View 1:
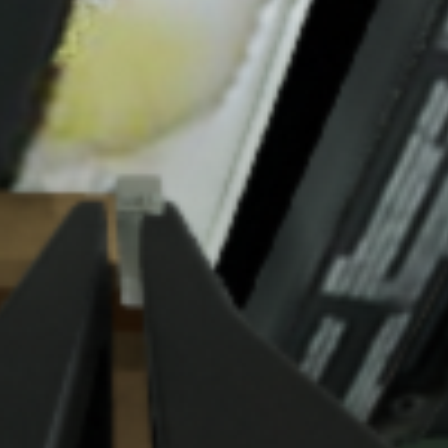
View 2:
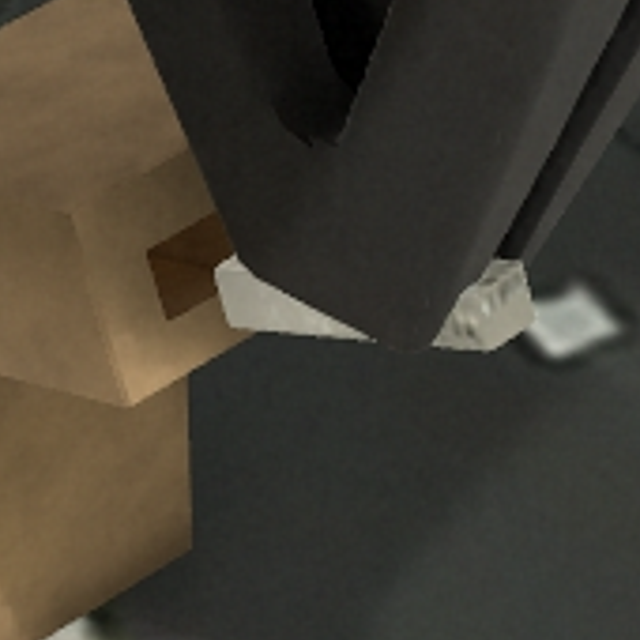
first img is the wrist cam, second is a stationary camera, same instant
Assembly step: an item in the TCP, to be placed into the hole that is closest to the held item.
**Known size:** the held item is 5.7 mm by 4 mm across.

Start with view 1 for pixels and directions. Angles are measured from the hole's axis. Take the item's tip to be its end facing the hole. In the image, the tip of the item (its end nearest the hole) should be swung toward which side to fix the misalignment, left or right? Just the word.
left
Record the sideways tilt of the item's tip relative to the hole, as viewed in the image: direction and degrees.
Right, 9°
